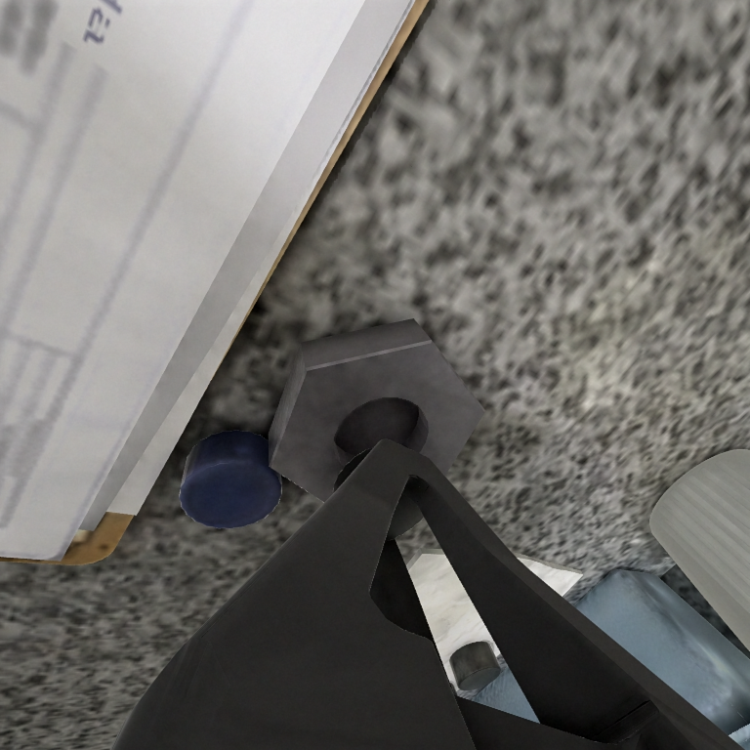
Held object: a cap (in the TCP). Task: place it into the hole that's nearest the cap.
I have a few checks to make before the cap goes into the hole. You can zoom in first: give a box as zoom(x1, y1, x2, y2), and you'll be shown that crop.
zoom(260, 360, 450, 550)
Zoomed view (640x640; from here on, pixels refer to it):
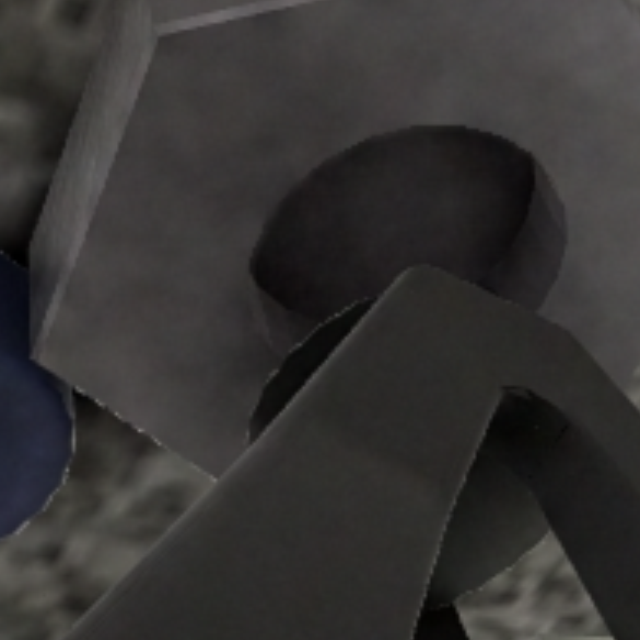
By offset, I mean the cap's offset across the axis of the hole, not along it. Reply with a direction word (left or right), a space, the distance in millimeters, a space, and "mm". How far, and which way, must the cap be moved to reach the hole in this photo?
right 5 mm
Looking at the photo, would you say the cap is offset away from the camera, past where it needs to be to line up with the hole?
Yes
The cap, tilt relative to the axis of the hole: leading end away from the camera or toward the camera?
Toward
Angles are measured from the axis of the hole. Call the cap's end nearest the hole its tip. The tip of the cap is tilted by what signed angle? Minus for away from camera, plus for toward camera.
+9°
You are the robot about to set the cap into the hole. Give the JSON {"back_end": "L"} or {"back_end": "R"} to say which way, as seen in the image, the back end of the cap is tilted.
{"back_end": "R"}
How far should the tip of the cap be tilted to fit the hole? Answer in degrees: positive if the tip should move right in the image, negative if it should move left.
+9°
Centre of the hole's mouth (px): (411, 265)
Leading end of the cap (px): (384, 387)
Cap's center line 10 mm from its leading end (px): (440, 487)
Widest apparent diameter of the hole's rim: 331 px
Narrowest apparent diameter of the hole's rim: 250 px
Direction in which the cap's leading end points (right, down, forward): [-0.42, -0.57, 0.71]
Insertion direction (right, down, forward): [-0.24, -0.51, 0.83]
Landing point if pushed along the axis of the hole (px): (374, 356)
